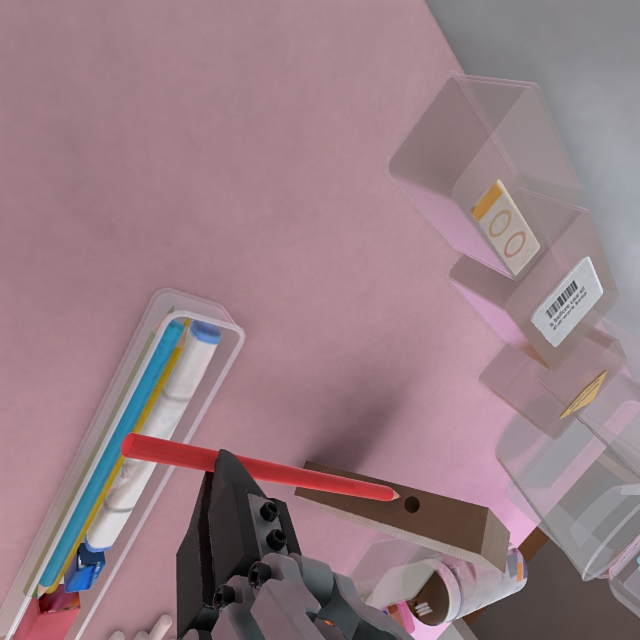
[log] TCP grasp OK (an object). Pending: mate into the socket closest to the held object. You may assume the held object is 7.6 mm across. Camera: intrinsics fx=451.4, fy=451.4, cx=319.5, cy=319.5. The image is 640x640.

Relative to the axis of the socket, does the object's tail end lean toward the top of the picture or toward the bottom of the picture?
Down
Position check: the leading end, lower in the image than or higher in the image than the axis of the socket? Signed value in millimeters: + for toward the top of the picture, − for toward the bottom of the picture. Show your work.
Leading end at (400, 496), socket at (411, 504)
Gap along the axis ≈ 6.6 mm
Pushed straight in, it lands at (404, 499)
Its miss has a component of 6.1 px toward the top of the picture
Scale that way ≈ 1.83 px/mm
Offset = 6.1 / 1.83 = 3.3 mm
So: 3.3
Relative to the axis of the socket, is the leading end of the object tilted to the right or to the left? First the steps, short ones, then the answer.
Leading end at (400, 496)
50 mm back along its center line: (348, 486)
If it were straight, that would be at (363, 468)
The difference has a component of 17.6 px to the left
At about 1.89 px/mm, that's 17.6 / 1.89 = 9.3 mm
Its tail end leans asin(9.3 / 50) = 11° that way, so its leading end points to the right
So: Right
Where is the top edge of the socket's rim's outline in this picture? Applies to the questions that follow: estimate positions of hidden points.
(410, 496)
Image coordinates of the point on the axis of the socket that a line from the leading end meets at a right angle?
(407, 501)
